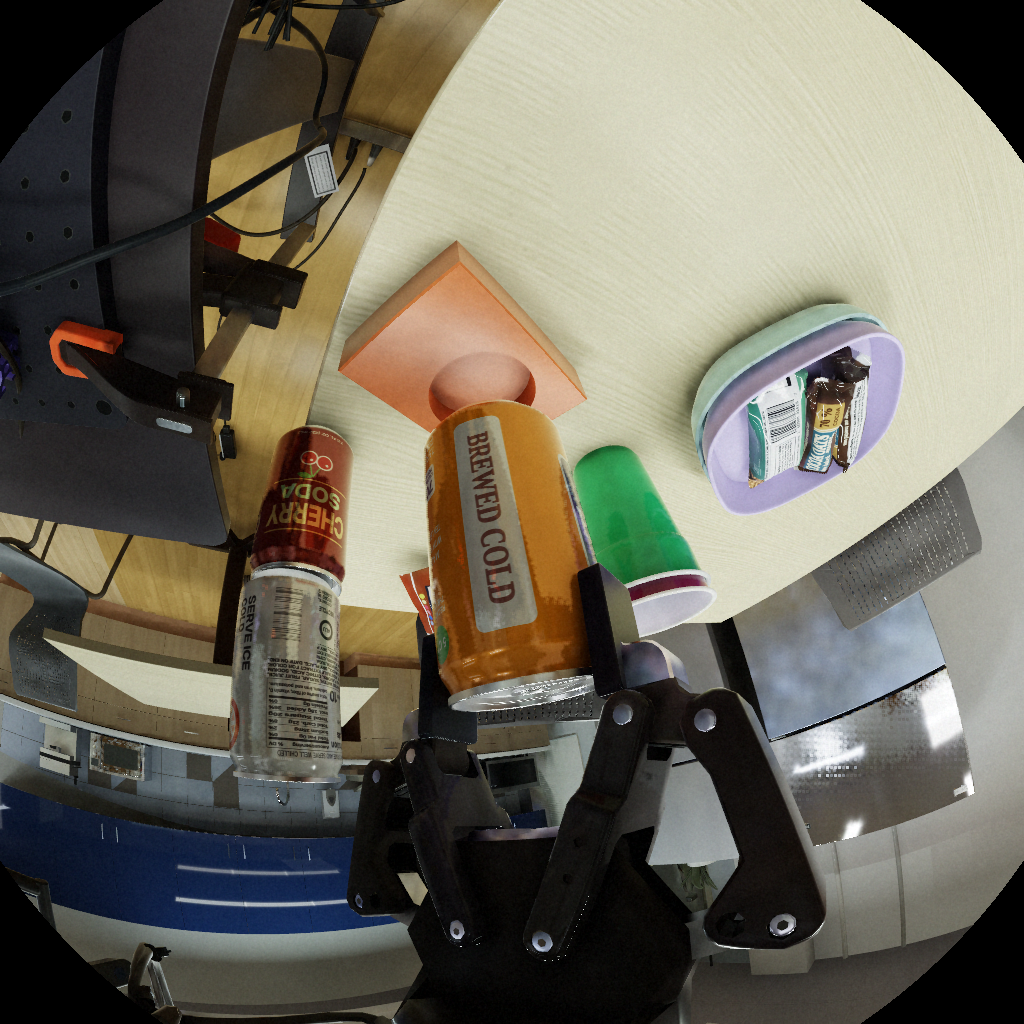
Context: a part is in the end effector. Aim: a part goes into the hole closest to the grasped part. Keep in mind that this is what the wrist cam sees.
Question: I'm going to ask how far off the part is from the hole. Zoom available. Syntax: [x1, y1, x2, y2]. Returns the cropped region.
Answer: [160, 240, 730, 810]
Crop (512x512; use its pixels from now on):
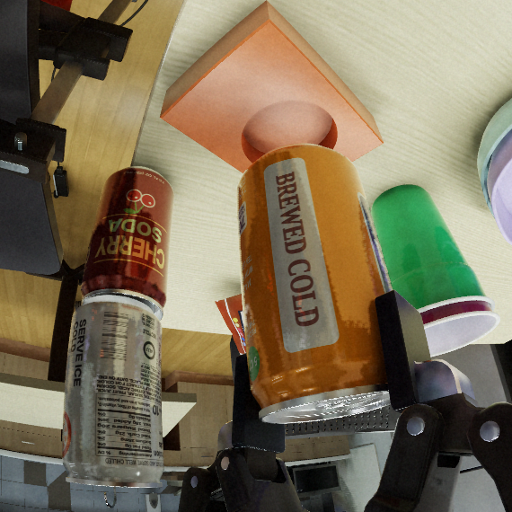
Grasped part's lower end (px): x=296, y=178
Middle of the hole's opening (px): x=289, y=139
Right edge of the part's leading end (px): x=345, y=170
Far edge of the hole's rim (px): x=294, y=172
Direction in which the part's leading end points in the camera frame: [-0.16, -0.84, 0.53]
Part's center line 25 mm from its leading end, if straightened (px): x=302, y=220
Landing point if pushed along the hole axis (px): x=285, y=112
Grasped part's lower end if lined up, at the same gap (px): x=300, y=205
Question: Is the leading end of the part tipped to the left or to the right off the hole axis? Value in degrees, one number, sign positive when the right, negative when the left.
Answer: -1
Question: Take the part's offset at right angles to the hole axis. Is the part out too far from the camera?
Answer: No
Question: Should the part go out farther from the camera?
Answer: Yes
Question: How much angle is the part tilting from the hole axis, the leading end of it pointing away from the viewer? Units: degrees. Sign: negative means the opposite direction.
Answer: -1
